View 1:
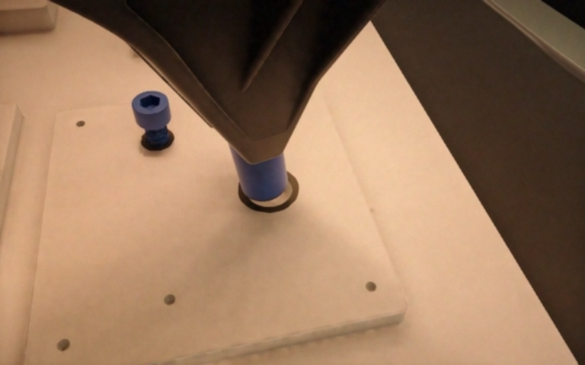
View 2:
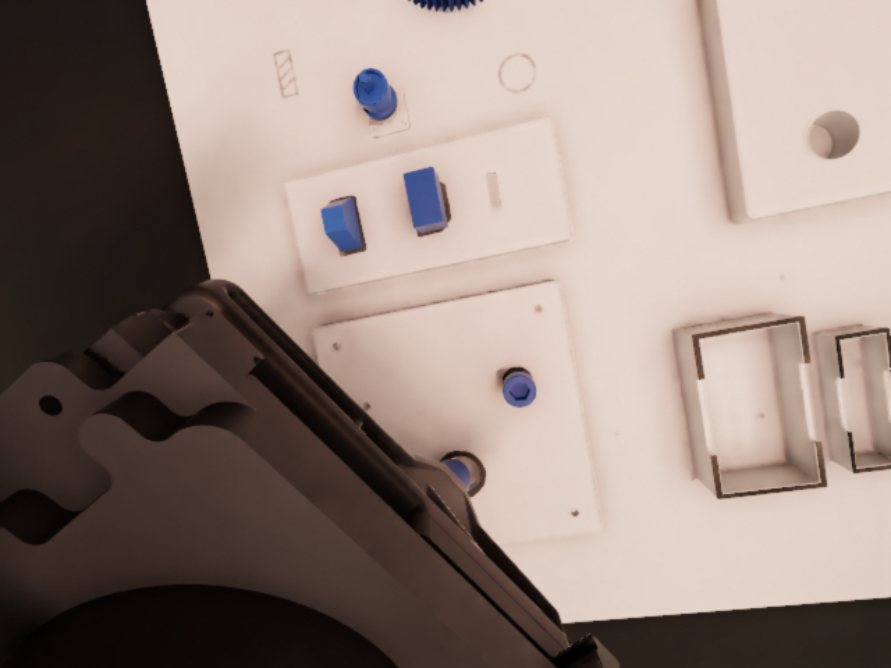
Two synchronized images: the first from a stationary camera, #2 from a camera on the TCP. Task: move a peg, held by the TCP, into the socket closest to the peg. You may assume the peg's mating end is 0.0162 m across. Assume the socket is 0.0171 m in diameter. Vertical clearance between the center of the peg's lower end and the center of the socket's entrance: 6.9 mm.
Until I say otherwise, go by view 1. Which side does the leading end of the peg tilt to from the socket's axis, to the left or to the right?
Right
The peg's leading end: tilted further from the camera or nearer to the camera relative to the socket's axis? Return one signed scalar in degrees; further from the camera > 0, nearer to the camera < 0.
6.0
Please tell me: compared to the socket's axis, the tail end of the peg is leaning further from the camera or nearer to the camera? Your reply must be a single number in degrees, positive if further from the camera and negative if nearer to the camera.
-6.0
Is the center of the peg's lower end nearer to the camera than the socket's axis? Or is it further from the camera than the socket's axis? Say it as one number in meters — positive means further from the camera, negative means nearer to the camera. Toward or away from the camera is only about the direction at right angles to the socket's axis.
-0.003
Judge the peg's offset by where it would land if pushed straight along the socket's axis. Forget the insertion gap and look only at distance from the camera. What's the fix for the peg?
Move it away from the camera.
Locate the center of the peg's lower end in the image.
[264, 182]
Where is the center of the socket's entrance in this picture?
[268, 188]
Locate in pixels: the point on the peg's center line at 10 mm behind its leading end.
[260, 165]
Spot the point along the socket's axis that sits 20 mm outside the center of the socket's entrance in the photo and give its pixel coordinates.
[269, 149]
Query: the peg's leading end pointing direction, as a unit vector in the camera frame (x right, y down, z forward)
[0.08, 0.56, 0.83]
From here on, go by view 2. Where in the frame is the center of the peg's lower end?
[452, 477]
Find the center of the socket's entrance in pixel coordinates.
[461, 474]
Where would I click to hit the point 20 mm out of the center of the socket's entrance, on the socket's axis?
[456, 495]
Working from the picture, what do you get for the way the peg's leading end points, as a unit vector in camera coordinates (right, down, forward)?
[0.23, 0.04, 0.97]
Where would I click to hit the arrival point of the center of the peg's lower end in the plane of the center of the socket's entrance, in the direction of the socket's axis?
[454, 471]
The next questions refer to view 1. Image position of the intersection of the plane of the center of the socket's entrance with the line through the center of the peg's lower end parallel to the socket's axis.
[264, 194]
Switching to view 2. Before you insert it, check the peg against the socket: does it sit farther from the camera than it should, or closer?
Closer
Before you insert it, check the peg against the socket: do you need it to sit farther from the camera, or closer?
Farther
